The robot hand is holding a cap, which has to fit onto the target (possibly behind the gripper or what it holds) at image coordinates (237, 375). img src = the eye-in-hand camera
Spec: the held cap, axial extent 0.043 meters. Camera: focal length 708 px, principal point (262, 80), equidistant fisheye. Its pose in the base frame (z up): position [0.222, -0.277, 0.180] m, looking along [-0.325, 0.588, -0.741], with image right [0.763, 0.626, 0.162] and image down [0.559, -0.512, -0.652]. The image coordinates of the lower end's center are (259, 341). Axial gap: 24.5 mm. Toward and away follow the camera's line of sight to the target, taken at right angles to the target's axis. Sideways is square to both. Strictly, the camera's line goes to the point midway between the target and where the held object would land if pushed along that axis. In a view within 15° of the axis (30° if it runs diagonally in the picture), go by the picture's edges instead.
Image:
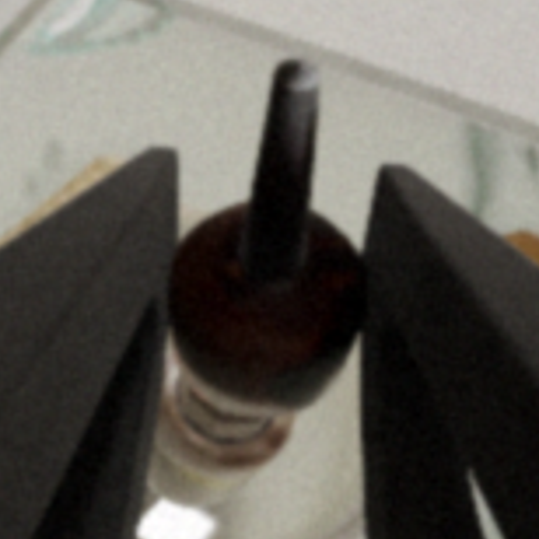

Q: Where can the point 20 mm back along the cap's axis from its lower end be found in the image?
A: (272, 249)
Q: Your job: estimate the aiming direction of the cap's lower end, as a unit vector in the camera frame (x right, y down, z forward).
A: [-0.06, 0.72, 0.69]
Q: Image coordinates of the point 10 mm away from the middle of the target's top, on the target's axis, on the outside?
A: (247, 354)
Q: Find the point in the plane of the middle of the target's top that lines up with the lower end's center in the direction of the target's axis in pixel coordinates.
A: (233, 396)
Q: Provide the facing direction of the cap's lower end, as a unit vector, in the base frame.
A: [0.13, -0.01, -0.99]
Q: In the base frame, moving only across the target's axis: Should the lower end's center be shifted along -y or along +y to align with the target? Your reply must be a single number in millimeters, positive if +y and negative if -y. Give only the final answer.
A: 3.0
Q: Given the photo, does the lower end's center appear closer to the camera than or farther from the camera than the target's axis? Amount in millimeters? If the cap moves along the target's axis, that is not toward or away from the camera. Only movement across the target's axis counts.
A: 3.3 mm closer
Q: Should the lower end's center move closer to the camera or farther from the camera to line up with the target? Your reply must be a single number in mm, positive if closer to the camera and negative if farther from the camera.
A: -3.3
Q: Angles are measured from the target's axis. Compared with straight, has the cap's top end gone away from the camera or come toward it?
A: Away
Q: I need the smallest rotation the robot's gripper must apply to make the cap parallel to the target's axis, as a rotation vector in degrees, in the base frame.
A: [0, 8, 0]
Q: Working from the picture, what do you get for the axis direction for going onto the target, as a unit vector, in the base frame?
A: [0.00, 0.00, -1.00]
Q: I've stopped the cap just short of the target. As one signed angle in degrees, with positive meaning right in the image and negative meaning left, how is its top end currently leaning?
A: -7.2°
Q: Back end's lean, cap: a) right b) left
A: b
